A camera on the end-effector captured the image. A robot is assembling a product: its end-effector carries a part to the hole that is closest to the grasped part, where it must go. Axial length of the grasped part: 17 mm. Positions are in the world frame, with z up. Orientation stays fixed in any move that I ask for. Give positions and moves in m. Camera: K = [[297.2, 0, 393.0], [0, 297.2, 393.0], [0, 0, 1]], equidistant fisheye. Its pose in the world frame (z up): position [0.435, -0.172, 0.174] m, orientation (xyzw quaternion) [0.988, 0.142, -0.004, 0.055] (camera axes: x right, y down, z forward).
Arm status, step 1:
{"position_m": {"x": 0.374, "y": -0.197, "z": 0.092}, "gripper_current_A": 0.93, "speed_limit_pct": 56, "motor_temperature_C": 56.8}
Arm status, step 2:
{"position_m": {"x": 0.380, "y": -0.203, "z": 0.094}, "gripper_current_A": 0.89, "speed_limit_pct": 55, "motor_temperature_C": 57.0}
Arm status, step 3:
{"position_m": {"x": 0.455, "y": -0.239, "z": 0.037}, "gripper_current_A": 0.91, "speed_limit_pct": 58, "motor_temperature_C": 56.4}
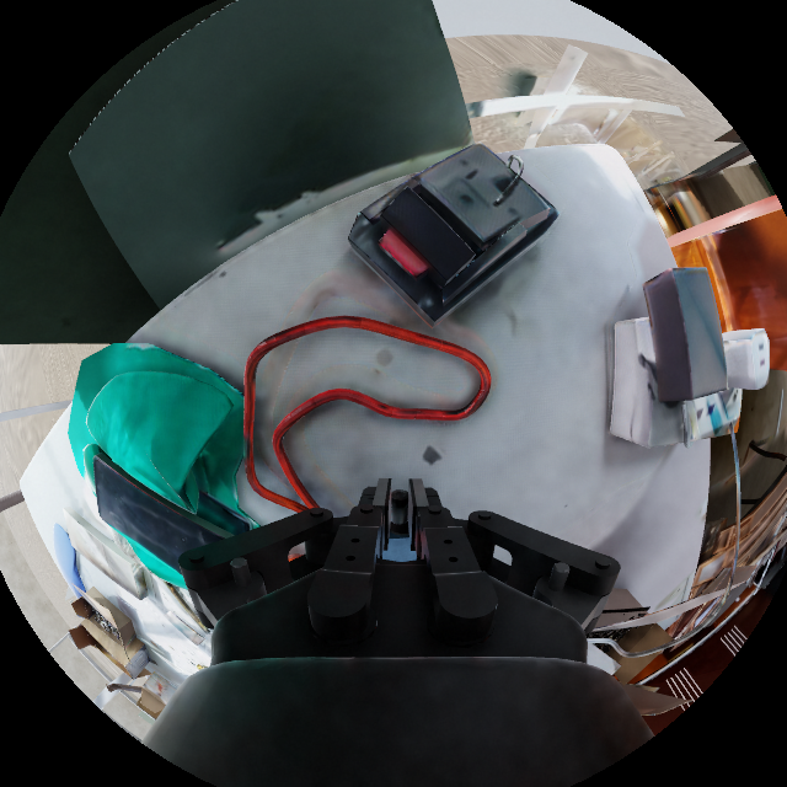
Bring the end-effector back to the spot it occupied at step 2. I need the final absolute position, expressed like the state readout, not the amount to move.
{"x": 0.380, "y": -0.203, "z": 0.094}
